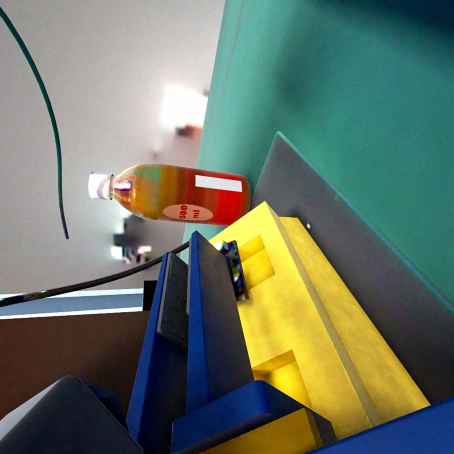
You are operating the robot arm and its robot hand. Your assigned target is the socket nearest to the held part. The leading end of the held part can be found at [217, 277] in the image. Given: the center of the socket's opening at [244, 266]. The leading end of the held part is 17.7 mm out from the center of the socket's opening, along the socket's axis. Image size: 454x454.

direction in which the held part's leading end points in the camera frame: [0.51, 0.33, 0.79]
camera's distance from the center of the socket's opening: 17.6 cm
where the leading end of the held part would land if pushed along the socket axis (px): [233, 288]

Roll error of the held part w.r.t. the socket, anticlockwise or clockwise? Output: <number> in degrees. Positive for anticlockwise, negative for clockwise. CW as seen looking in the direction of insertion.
-11

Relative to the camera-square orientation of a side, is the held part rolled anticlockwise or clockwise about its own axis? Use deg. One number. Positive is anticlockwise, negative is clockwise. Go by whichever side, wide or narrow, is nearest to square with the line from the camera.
32

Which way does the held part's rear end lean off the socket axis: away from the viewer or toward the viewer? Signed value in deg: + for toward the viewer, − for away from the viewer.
17

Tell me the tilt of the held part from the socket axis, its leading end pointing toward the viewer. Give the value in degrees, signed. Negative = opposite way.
-17

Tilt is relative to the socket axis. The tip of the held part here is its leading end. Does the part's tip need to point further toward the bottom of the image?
Yes
